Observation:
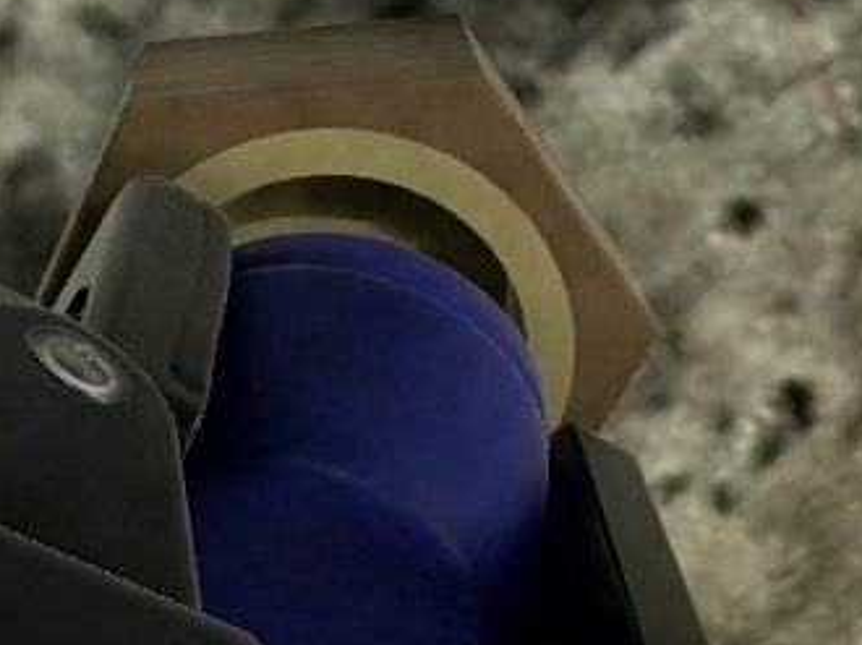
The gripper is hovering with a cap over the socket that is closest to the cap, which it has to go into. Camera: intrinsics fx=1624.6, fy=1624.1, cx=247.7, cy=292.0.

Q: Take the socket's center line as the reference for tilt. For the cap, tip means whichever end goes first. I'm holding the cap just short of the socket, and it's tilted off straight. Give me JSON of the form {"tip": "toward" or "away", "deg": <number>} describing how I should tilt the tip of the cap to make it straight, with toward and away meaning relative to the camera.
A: {"tip": "away", "deg": 13}
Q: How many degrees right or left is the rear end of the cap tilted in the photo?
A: 12° left.
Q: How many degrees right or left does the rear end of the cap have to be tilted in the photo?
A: 12° right.
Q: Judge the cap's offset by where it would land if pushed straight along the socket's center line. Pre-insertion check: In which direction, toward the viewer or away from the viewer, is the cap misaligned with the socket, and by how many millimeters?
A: Toward the viewer, 4 mm
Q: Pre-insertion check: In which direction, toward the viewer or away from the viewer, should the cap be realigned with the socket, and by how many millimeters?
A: Away from the viewer, 4 mm
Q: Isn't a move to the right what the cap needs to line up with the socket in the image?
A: No
